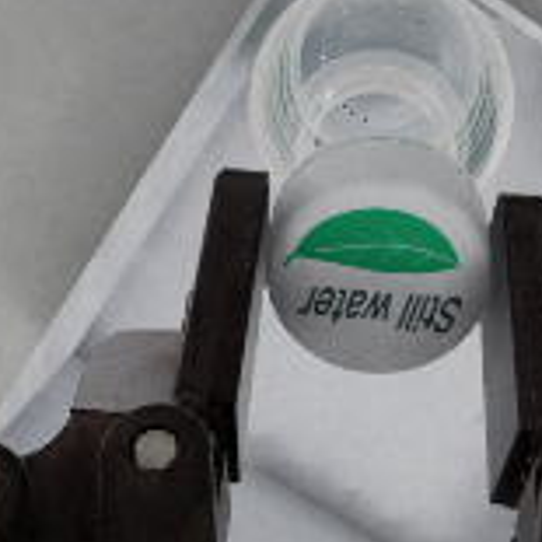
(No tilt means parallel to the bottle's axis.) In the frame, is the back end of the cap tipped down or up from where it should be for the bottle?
down
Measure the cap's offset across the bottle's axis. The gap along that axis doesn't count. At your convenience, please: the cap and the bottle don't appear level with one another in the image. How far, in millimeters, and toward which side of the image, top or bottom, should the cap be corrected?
Toward the top, 10 mm
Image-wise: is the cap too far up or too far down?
Too far down
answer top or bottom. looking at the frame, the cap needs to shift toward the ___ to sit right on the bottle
top
